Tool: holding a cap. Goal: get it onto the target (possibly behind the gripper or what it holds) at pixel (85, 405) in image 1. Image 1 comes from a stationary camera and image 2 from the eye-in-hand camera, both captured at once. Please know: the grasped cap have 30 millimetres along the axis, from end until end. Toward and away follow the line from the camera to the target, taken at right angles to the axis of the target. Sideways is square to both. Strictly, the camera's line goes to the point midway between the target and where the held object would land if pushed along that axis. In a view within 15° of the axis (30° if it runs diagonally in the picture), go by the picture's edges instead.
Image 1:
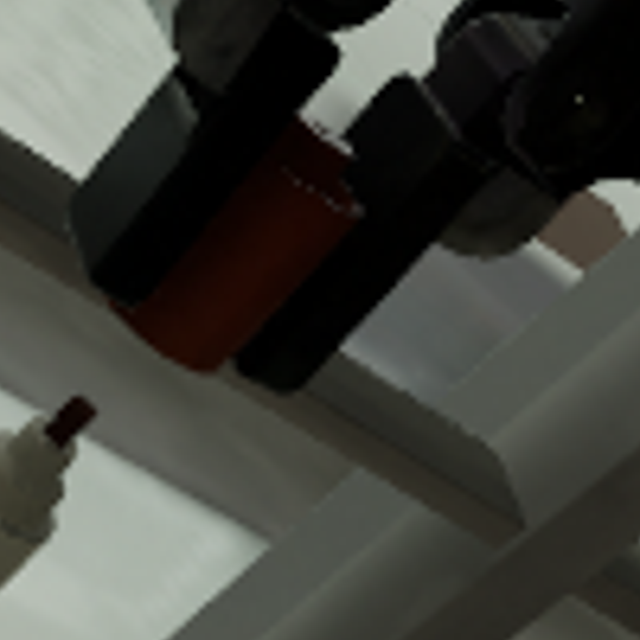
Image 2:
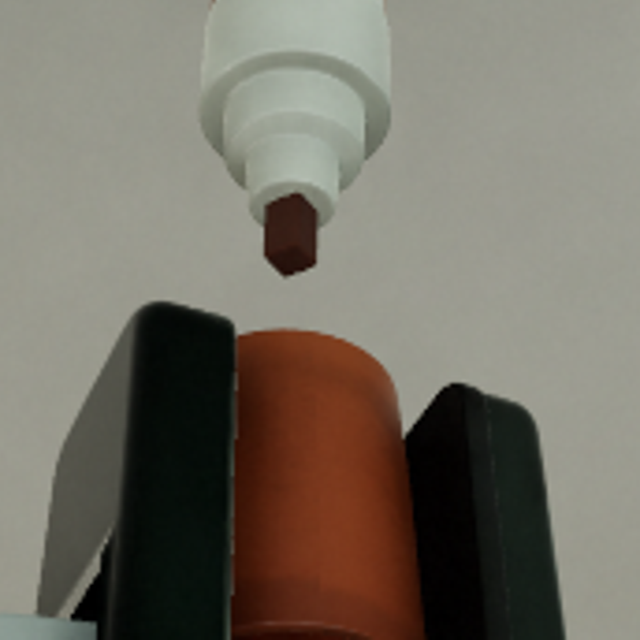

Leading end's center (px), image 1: (158, 326)
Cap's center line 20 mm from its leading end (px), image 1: (265, 199)
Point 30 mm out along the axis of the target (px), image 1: (245, 237)
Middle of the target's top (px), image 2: (290, 262)
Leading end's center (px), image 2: (283, 404)
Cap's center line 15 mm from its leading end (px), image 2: (284, 568)
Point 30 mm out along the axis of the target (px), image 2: (280, 585)
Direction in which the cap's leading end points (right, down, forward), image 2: [-0.03, -0.64, 0.77]
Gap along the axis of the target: 14.5 mm
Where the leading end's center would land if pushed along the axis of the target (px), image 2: (288, 261)
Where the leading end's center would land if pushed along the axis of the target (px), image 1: (84, 404)
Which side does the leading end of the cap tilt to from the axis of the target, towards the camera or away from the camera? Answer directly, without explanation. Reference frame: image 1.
Towards
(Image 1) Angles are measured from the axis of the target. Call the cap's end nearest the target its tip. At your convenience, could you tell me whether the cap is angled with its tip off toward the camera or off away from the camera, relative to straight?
Toward
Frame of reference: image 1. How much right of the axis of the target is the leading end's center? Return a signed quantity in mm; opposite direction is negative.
-0.2
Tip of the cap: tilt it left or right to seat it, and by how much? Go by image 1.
Left by 3°
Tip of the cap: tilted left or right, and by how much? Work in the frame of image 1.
Right by 3°
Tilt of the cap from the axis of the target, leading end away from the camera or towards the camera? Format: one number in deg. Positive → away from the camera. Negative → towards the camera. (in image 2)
5
